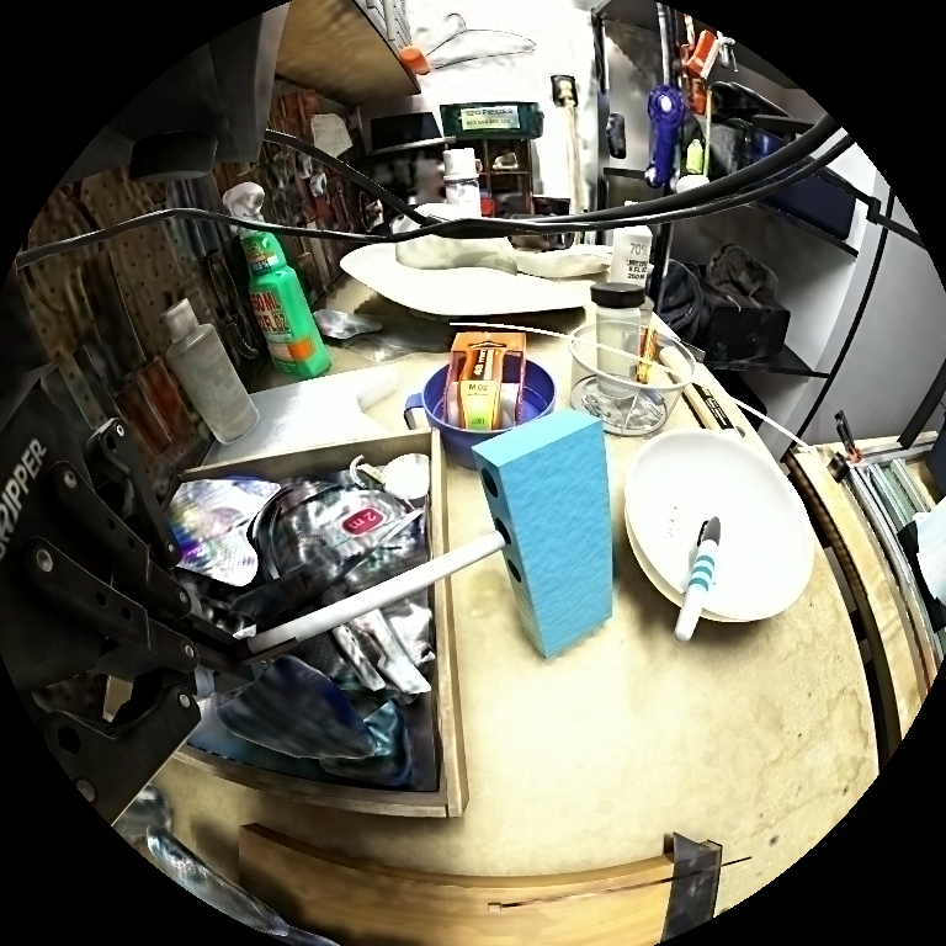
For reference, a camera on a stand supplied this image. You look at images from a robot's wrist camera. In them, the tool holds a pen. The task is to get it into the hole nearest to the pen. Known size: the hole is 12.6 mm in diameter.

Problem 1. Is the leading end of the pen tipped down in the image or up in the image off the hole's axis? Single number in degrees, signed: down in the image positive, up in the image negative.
0
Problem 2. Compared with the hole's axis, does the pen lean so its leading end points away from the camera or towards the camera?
Away
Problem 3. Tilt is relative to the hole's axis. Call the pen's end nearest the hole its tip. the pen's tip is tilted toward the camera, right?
no
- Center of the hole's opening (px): (503, 531)
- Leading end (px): (500, 538)
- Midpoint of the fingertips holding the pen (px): (235, 668)
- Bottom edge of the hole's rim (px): (510, 544)
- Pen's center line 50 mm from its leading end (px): (390, 590)
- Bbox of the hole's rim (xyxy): [495, 517, 510, 544]
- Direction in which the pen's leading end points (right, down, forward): [0.86, -0.36, 0.35]
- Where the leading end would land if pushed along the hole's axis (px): (504, 536)
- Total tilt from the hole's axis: 7°
